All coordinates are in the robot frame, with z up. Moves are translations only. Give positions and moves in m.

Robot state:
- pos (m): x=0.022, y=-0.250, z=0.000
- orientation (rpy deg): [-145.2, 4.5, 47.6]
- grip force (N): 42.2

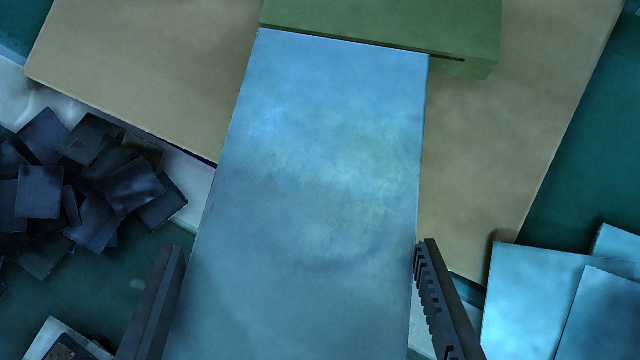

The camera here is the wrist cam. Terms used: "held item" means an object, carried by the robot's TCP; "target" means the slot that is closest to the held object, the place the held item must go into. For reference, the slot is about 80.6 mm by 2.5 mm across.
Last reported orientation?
[-145.2, 4.5, 47.6]
